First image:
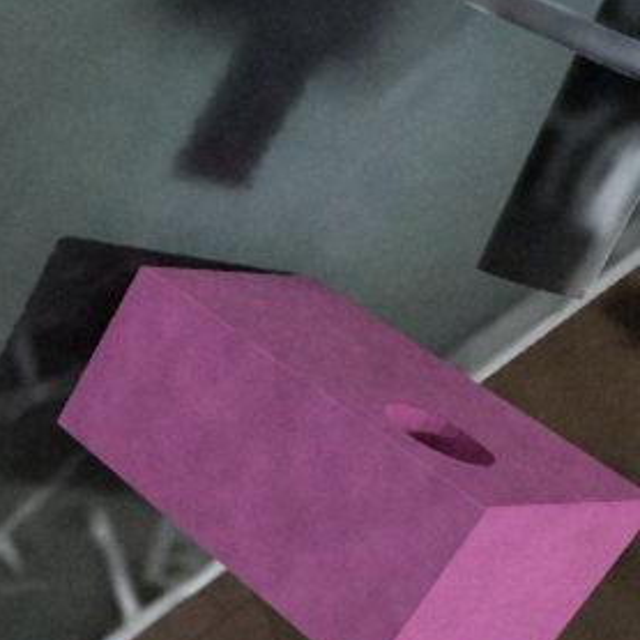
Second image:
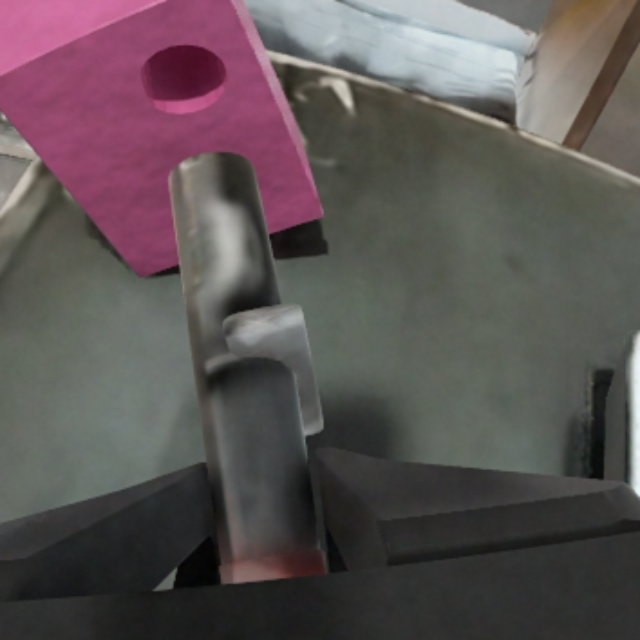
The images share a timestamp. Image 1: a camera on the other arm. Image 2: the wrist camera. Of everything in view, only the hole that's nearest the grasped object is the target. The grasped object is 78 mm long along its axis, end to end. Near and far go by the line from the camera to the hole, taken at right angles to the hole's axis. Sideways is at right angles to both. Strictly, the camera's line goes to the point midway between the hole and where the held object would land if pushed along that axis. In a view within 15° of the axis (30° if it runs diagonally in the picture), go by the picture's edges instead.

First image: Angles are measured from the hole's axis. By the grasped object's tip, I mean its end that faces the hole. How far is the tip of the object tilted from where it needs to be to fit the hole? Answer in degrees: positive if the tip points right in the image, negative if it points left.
+7°
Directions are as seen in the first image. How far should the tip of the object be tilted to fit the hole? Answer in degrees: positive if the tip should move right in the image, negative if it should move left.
-7°
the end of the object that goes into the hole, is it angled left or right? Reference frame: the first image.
right
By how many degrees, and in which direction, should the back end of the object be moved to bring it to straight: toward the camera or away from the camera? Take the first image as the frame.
7°, toward the camera
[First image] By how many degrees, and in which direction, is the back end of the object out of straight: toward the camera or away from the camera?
7°, away from the camera
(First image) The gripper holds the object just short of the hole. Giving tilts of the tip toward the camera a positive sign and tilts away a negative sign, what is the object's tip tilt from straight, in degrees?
+7°
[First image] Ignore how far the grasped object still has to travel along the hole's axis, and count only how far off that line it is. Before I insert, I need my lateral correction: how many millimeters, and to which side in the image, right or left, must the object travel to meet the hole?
2 mm, right
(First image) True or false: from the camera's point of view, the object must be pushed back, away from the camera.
True
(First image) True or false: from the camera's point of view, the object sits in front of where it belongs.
True
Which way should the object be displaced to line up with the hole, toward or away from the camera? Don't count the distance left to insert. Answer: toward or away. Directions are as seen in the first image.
away
